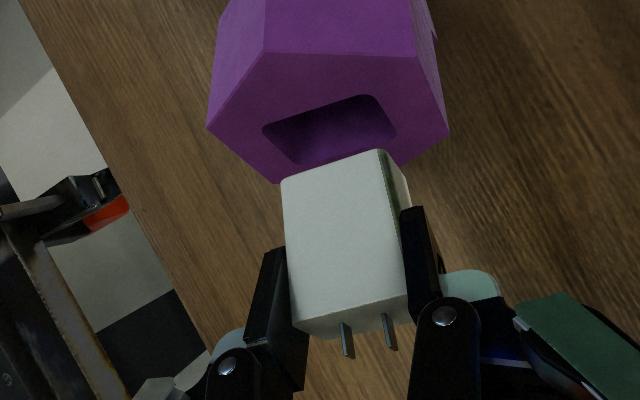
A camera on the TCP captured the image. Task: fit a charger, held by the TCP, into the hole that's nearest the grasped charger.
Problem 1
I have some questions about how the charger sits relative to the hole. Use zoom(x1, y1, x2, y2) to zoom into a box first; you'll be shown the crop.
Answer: zoom(120, 10, 510, 400)
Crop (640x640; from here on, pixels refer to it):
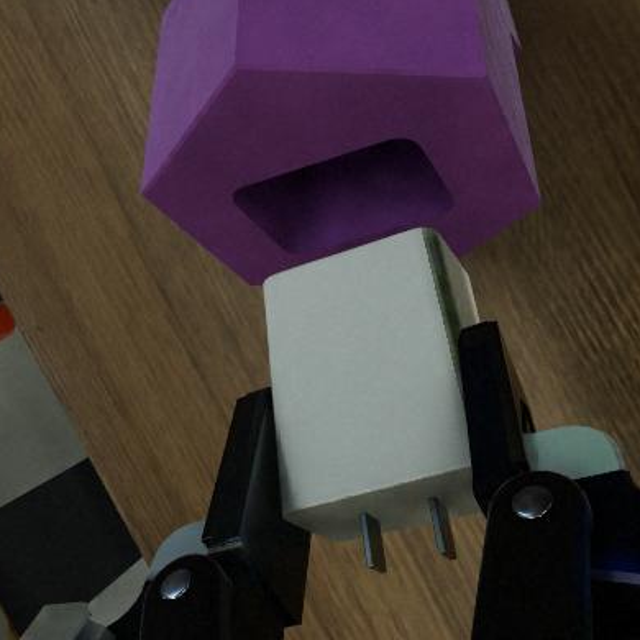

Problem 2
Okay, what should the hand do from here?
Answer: Tilt the charger's back end 5° left and 5° to the far side, pivoting on its leading end. Move the charger 4 mm left. Then slide it straight in.

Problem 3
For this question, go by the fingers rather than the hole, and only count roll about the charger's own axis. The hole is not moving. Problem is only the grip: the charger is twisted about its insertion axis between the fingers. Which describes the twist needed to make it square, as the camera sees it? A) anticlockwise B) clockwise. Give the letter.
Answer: B

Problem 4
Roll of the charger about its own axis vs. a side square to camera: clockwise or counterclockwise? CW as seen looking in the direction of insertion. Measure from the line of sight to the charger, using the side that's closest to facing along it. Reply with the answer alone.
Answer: Counterclockwise

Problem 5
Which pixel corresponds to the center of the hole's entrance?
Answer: (344, 201)

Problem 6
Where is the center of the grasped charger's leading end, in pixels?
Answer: (366, 279)

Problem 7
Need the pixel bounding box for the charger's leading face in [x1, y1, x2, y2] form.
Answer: [265, 222, 467, 330]

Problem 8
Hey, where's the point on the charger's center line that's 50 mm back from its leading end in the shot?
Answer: (403, 520)

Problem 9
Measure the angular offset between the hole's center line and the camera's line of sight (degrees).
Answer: 54°

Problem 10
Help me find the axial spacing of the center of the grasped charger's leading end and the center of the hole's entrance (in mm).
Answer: 20 mm

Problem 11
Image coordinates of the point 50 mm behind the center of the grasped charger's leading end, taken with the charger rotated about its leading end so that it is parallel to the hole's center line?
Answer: (377, 529)

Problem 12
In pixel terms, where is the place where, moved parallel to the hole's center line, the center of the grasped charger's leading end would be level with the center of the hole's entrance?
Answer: (362, 199)
